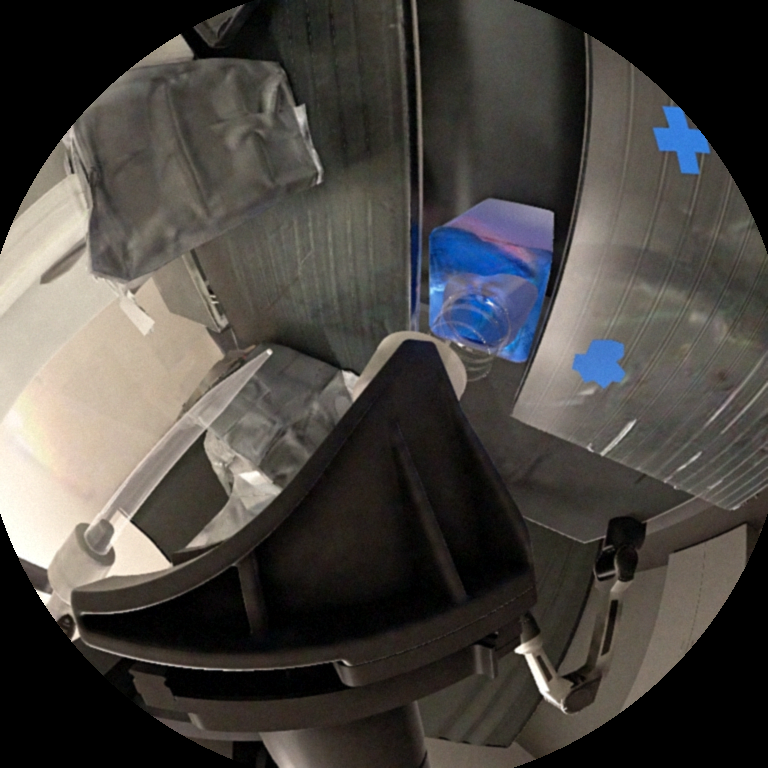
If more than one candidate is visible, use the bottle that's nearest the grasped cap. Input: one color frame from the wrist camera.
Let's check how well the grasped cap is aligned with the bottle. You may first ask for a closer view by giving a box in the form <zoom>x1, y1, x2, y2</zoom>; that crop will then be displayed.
<zoom>330, 290, 520, 480</zoom>
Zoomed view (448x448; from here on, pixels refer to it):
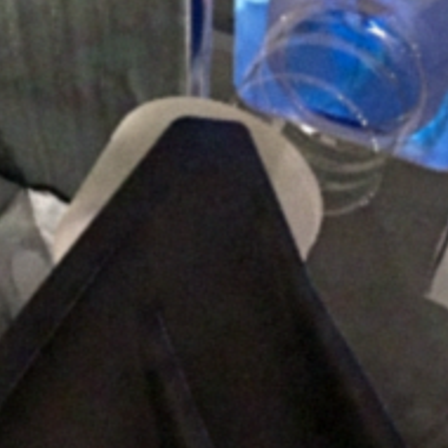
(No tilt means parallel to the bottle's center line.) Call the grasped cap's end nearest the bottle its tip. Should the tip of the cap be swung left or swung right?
It should be swung right.
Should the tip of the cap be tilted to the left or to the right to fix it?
The tip should be tilted to the right.
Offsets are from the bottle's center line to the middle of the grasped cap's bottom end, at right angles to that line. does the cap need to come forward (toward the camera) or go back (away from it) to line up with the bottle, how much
forward, 4.1 mm
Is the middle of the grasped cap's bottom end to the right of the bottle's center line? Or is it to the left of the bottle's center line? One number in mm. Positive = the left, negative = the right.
10.0
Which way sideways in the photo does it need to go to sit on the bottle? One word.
right
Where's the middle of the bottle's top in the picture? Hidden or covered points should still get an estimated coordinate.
(299, 151)
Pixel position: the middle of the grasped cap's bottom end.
(214, 186)
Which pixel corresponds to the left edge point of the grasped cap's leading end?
(116, 134)
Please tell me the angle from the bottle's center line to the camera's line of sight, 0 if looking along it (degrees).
44°
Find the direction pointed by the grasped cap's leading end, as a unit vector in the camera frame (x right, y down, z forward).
[0.44, -0.71, 0.55]
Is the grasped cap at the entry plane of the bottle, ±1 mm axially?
no
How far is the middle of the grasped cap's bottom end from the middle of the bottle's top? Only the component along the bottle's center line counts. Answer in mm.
15.2 mm
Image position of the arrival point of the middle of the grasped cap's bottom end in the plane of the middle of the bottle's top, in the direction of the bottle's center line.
(247, 137)
